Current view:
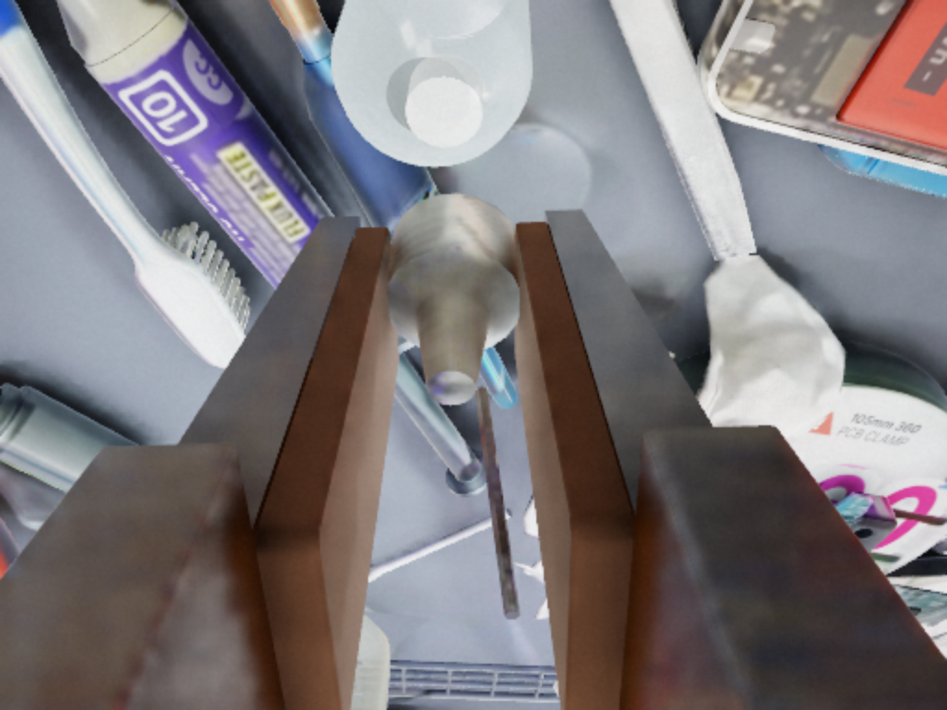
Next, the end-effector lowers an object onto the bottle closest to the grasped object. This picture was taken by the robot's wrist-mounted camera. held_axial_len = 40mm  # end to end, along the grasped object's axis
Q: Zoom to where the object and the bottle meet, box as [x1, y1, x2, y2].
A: [230, 30, 770, 570]
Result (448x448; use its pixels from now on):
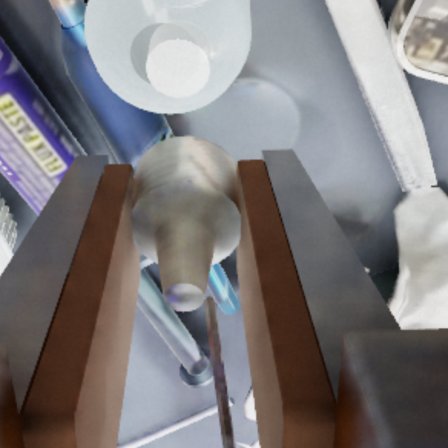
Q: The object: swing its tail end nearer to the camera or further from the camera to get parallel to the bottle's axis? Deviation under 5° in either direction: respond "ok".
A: ok
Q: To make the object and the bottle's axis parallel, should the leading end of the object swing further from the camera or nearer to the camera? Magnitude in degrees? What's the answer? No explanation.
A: 1° nearer
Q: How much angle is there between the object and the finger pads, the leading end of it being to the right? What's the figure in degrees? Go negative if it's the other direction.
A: 1
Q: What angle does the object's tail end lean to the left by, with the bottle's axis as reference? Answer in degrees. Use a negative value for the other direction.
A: -1
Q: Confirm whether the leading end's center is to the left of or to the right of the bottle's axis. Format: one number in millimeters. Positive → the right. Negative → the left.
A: 2.1
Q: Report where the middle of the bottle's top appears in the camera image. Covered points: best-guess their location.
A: (178, 69)
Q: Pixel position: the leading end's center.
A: (187, 181)
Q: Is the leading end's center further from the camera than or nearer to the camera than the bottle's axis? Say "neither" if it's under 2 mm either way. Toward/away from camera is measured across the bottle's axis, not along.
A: neither
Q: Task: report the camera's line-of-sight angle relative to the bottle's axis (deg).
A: 29
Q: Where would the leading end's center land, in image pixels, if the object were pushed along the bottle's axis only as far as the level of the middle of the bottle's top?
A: (192, 71)
